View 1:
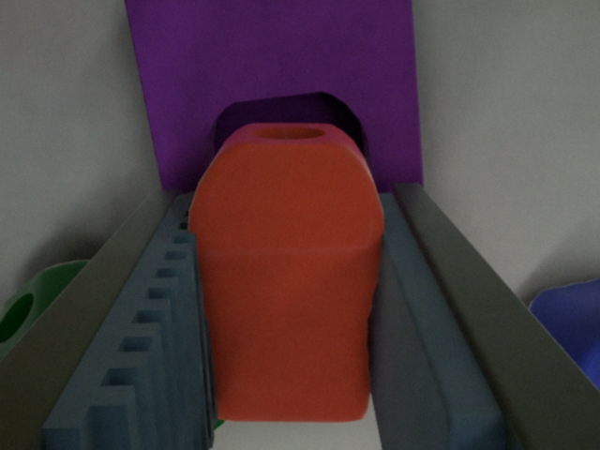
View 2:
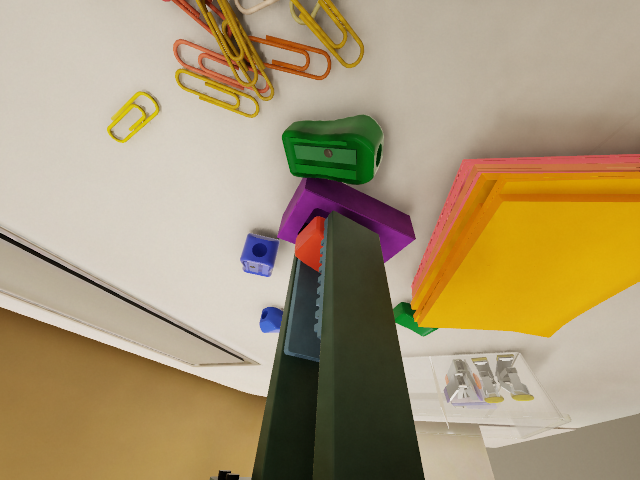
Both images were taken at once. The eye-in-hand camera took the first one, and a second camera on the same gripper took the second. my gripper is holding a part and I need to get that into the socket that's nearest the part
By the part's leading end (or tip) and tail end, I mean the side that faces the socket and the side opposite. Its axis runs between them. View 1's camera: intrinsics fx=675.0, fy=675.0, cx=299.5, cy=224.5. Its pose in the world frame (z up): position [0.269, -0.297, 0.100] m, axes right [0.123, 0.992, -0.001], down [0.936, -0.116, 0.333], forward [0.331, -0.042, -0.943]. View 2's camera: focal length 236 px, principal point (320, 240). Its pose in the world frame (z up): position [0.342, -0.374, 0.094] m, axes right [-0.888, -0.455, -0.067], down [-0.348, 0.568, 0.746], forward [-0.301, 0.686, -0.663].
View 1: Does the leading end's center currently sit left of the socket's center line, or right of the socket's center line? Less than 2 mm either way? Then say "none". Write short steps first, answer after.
Leading end at (289, 260), socket at (296, 234)
Gap along the axis ≈ 5.2 mm
Pushed straight in, it lands at (290, 245)
Its miss has a component of 5.6 px left
Scale that way ≈ 7.55 px/mm
Offset = 5.6 / 7.55 = 0.7 mm
=> none
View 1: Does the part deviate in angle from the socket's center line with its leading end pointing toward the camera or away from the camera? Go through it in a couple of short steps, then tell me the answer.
Leading end at (289, 260)
10 mm back along its center line: (287, 291)
If it were straight, that would be at (288, 294)
The difference has a component of 2.8 px toward the camera
At about 8.15 px/mm, that's 2.8 / 8.15 = 0.3 mm
Its tail end leans asin(0.3 / 10) = 2° that way, so its leading end points away from the camera
=> Away
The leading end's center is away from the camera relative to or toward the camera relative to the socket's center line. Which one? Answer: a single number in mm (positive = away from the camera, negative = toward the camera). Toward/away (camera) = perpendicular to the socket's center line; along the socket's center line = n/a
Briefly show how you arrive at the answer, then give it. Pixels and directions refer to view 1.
View 1: leading end at (289, 260), socket at (296, 234)
View 2: leading end at (337, 242), socket at (339, 236)
Let g be the gap along the axis, d the offset away from view 1's camera, and s the offset to the right in view 1
s ≈ -0.7 mm
In view 1 it looks 3.3 mm out along the axis: 0.35 g + 0.94 d + 0.01 s = 3.3
In view 2 it looks 2.8 mm out along the axis: 0.74 g - 0.42 d + 0.53 s = 2.8
Solving: g = 5.2 mm, d = 1.6 mm
=> 1.6
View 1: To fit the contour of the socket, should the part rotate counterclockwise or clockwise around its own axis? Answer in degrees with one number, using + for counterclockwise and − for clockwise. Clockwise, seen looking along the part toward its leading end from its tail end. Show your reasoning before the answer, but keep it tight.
Across its leading end, its midline runs from (213, 259) to (367, 261)
Matched to the socket, that would run from (214, 269) to (366, 251)
So it's rolled about 7° clockwise
=> 7
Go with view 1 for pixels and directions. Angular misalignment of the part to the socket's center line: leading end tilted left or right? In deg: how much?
Right, 1 degree
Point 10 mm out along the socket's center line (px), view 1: (295, 263)
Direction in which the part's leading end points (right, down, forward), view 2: [0.03, -0.76, 0.65]
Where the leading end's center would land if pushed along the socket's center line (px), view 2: (338, 233)
